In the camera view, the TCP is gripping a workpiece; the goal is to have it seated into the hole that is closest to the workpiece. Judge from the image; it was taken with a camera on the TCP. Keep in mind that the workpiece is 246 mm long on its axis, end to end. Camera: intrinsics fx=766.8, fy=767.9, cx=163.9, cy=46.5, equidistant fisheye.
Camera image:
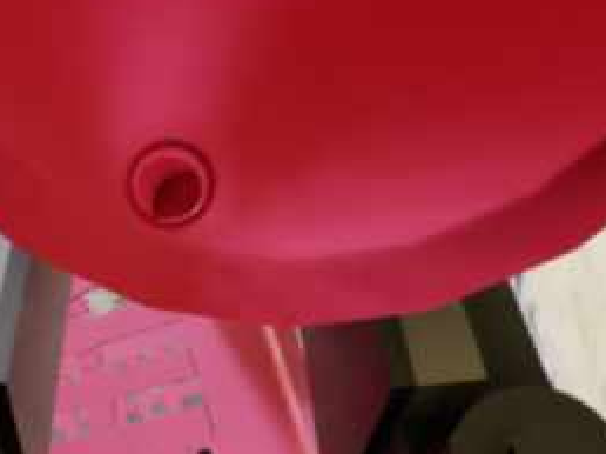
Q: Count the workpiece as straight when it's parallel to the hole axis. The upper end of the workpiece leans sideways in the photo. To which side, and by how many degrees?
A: Right, 13.4°
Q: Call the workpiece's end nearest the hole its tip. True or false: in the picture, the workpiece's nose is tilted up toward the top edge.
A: True
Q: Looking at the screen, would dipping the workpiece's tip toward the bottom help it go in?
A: Yes
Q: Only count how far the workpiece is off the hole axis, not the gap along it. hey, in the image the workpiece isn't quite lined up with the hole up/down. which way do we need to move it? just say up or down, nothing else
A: up
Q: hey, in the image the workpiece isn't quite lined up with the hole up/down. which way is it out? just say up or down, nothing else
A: down
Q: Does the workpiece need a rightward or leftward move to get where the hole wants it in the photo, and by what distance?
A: Leftward, 1.1 mm
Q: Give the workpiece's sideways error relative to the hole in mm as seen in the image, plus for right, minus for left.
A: +1.1 mm
